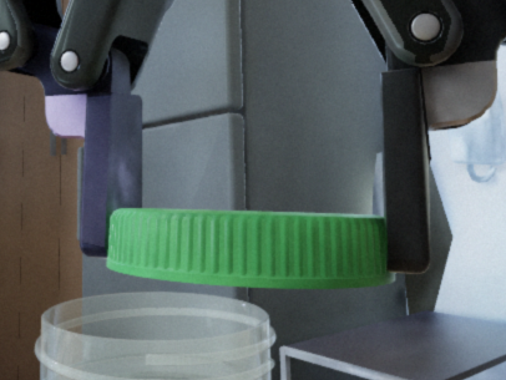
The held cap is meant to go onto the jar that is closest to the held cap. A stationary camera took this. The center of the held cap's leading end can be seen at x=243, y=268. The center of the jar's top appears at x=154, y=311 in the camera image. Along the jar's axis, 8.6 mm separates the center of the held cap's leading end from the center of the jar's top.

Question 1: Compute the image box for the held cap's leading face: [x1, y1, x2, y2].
[107, 256, 393, 288]
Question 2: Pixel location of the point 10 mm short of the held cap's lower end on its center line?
x=244, y=222
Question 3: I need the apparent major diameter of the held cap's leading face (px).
287
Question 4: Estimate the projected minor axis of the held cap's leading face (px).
29
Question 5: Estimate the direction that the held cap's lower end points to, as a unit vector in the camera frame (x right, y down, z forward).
[-0.03, 0.99, -0.14]
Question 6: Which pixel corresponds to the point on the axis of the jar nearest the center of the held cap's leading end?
x=154, y=269
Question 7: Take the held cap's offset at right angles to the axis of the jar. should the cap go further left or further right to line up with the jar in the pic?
further left
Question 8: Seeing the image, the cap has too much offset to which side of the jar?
The right
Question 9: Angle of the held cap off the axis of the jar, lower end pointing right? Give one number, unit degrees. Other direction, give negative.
-1.7
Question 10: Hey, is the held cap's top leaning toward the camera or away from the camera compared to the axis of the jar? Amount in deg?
1.6° away
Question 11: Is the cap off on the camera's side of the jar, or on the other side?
the other side
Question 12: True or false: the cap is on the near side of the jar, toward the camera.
False
